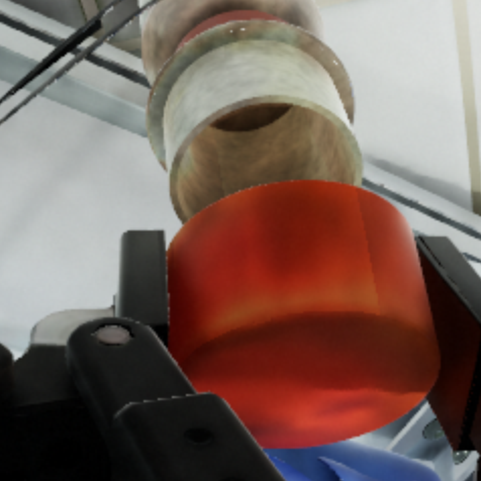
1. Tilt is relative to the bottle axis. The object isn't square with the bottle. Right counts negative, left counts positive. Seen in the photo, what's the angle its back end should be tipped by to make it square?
-5°
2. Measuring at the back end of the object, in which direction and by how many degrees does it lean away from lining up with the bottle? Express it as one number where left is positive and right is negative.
+5°
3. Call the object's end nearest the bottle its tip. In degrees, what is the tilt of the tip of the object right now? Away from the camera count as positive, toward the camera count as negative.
-13°
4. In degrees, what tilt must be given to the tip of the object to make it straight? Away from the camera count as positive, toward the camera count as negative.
+13°
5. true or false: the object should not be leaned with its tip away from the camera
false
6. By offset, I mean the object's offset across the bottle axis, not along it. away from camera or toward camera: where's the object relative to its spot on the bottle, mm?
toward camera, 1.7 mm
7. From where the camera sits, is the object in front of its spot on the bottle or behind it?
in front
